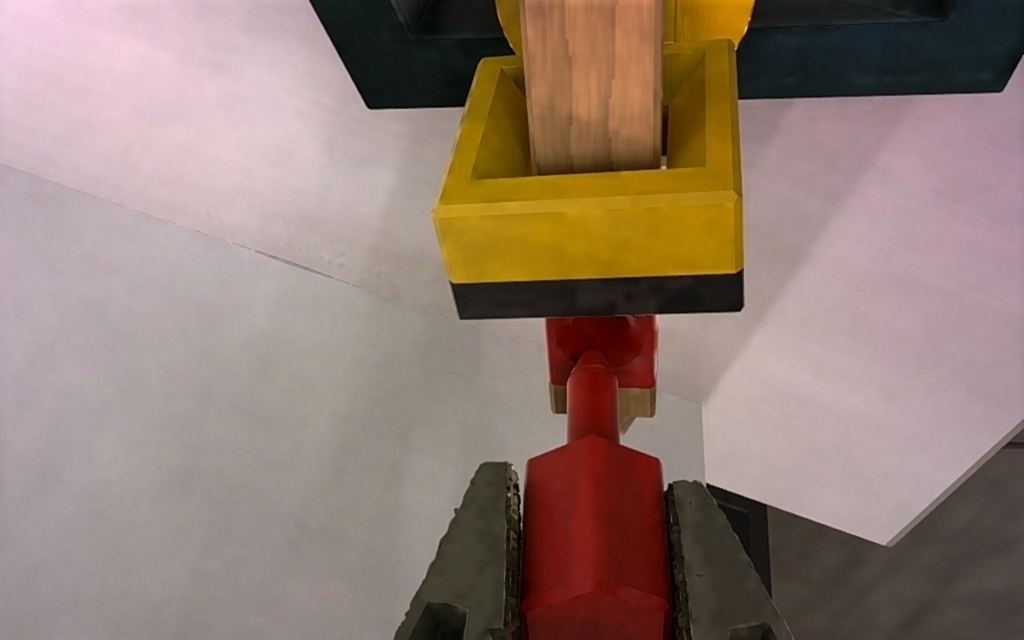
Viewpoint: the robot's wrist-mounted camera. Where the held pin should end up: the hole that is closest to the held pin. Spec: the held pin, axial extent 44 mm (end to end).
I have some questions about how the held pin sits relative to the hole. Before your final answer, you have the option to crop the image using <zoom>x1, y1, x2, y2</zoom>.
<zoom>450, 290, 720, 560</zoom>
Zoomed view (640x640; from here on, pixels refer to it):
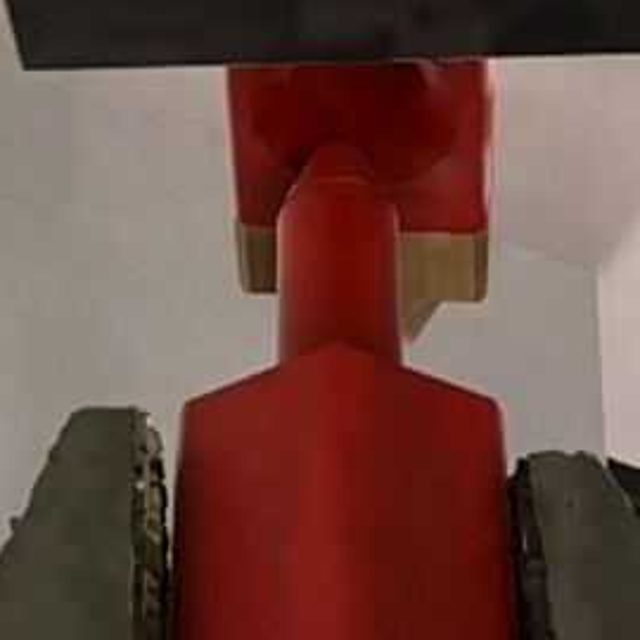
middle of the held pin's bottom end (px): [337, 159]
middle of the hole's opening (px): [355, 112]
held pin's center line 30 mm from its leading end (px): [342, 571]
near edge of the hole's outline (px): [362, 40]
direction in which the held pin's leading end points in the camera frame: [0.05, -0.68, 0.73]
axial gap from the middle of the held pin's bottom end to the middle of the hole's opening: 2 mm
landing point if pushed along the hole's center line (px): [340, 134]
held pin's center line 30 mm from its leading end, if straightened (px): [292, 563]

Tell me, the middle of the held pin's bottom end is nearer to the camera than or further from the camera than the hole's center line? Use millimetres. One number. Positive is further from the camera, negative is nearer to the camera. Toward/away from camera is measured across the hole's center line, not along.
+2

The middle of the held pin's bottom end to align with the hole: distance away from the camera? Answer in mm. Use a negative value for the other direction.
-2

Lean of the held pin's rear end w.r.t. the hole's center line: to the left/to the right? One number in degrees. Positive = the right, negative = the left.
+5

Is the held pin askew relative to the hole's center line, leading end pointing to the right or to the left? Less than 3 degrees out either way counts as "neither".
left
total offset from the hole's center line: 2 mm
